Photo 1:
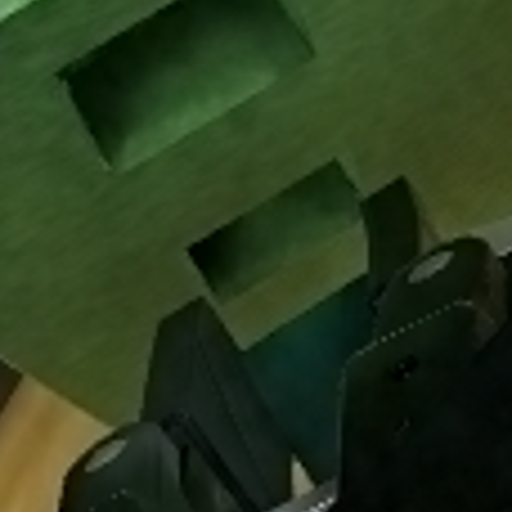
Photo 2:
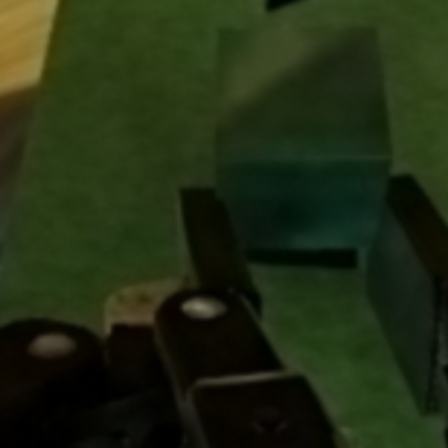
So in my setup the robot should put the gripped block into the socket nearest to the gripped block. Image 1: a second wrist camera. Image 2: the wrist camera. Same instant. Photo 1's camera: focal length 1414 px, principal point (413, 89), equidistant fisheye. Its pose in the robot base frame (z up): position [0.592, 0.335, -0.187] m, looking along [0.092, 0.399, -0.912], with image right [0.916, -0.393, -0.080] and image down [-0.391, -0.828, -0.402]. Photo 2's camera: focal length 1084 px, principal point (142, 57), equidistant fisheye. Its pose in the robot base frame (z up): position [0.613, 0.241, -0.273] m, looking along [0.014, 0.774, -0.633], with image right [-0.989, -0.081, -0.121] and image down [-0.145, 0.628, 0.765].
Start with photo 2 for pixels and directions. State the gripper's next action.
Roll the gripped block 4° clockwise, as seen from its tail end. Move the gripped block 8.6 mm away from the camera. Then push it straight in.
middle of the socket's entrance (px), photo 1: (280, 233)
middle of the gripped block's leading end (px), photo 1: (335, 322)
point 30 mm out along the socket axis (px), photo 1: (387, 404)
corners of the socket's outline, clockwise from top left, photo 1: (176, 254), (349, 149), (372, 213), (219, 306)
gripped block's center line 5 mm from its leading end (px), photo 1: (354, 352)
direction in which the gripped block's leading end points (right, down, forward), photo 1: [-0.53, -0.76, 0.37]
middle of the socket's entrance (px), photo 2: (289, 200)
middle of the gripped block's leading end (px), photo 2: (293, 184)
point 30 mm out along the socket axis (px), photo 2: (297, 100)
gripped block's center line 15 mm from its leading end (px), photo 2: (297, 130)
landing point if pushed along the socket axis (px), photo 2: (289, 240)
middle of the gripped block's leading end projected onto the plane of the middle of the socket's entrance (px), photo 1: (268, 214)
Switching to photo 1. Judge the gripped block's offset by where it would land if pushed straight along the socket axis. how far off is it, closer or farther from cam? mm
closer, 8.6 mm
